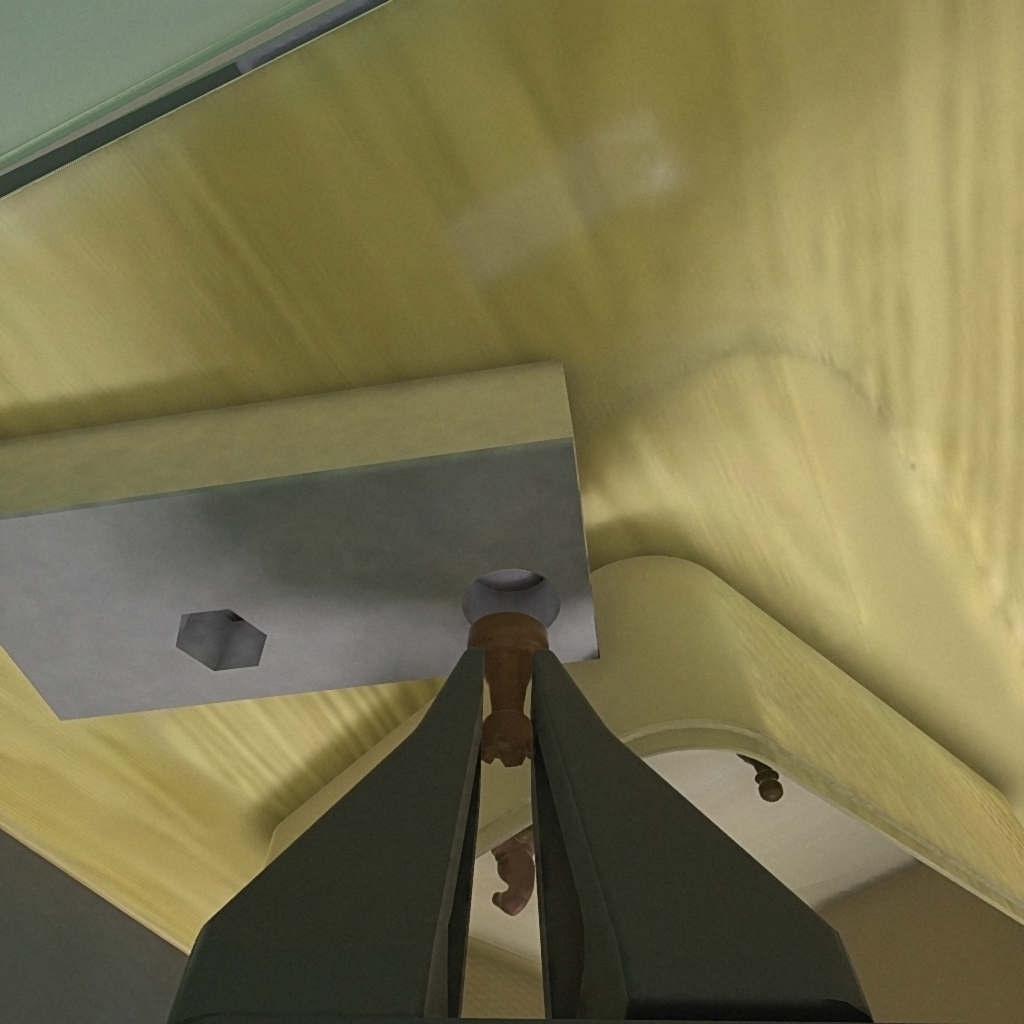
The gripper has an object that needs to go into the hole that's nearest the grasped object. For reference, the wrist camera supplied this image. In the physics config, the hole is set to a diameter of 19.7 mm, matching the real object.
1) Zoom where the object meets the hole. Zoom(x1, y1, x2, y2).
zoom(320, 490, 640, 810)
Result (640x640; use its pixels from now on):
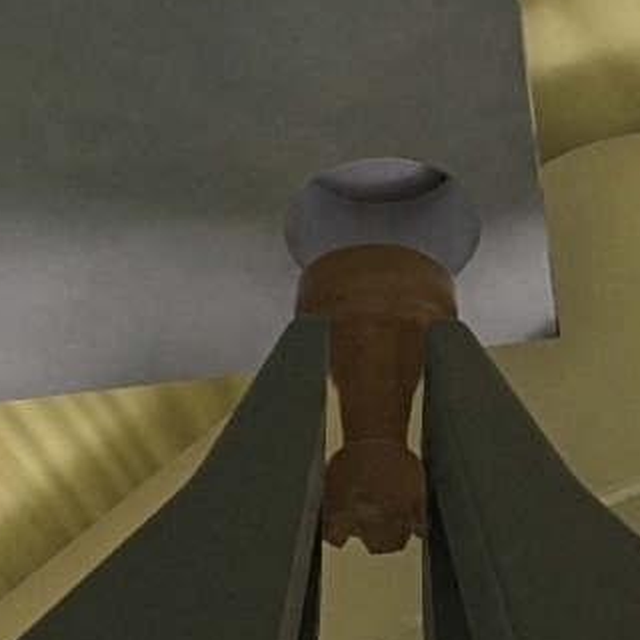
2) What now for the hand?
Swing the object's back end 9° nearer to the camera, pivoting on its leading end. Then guide it straight in.
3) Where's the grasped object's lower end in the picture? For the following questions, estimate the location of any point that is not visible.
[376, 288]
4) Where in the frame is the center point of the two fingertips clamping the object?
[376, 370]
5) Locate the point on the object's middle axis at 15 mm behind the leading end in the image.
[375, 428]
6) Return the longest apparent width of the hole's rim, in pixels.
196
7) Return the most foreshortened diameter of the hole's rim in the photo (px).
142
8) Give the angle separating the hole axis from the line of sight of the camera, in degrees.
44
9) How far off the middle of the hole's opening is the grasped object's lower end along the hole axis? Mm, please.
8.0 mm
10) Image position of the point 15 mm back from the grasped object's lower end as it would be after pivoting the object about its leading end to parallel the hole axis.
[378, 412]
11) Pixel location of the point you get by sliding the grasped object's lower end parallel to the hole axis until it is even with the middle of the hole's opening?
[375, 231]
